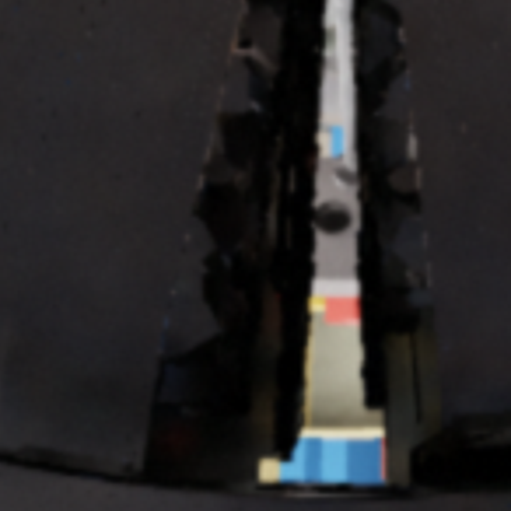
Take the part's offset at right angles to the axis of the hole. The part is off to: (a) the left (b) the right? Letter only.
b
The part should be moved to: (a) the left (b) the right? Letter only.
a
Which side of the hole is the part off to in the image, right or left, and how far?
Right, 6.3 mm
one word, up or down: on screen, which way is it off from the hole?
down
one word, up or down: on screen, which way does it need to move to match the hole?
up
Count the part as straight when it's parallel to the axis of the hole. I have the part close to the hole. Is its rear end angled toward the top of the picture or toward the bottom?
Top
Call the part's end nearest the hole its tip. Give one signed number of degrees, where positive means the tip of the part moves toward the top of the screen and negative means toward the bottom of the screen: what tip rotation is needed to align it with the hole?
7
